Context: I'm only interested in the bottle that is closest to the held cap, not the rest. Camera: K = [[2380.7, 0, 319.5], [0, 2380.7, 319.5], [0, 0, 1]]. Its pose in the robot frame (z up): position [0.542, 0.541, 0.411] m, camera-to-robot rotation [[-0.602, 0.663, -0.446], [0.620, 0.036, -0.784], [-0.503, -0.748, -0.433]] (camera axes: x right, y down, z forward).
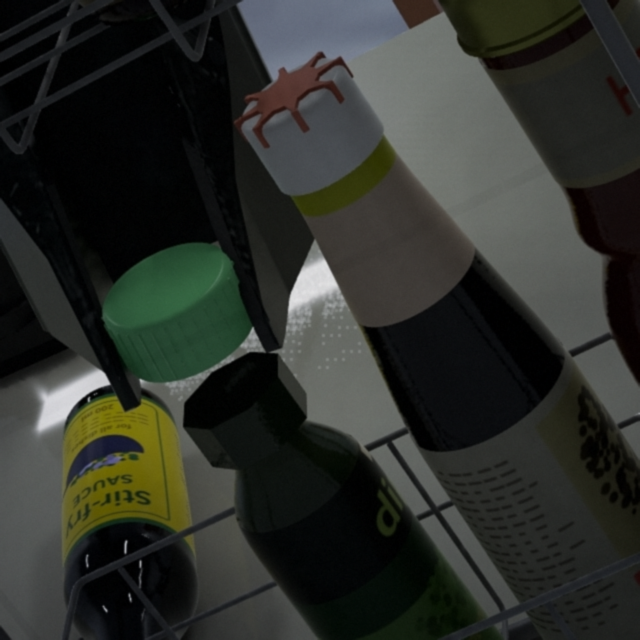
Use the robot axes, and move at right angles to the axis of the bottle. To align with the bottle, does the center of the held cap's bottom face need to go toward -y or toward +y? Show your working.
Move to the right ≈ -0.1 mm, along [-0.89, 0.45, 0.00]
Move away from the viewer ≈ -0.9 mm, along [-0.45, -0.89, 0.00]
y: -0.1 × 0.45 + -0.9 × -0.89 = 0.8 mm
Answer: +y
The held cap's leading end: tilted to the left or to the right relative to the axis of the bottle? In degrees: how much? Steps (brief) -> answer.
Leading end at (192, 337)
10 mm back along its center line: (176, 307)
If it were straight, that would be at (172, 308)
The difference has a component of 4.1 px to the right
At about 3.9 px/mm, that's 4.1 / 3.9 = 1.1 mm
Its rear end leans asin(1.1 / 10) = 6° that way, so its leading end points to the left
Answer: left, 6°
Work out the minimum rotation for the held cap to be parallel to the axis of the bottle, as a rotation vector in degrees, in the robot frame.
[8, 3, 0]
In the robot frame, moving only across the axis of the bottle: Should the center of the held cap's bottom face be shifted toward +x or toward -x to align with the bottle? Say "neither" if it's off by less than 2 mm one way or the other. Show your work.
Move to the right ≈ -0.1 mm, along [-0.89, 0.45, 0.00]
Move away from the viewer ≈ -0.9 mm, along [-0.45, -0.89, 0.00]
x: -0.1 × -0.89 + -0.9 × -0.45 = 0.5 mm
Answer: neither
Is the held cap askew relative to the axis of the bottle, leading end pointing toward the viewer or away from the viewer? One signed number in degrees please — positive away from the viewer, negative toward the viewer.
+6
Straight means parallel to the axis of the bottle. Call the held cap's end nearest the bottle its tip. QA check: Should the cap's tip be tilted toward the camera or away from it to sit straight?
The tip should be tilted 6° toward the camera.
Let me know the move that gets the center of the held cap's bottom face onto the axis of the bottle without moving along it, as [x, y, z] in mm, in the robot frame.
[0.4, 0.7, 0.0]
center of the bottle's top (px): (229, 389)
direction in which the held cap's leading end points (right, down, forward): [0.38, 0.76, 0.52]
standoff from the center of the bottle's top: 18.0 mm
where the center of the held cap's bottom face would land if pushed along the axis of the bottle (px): (228, 388)
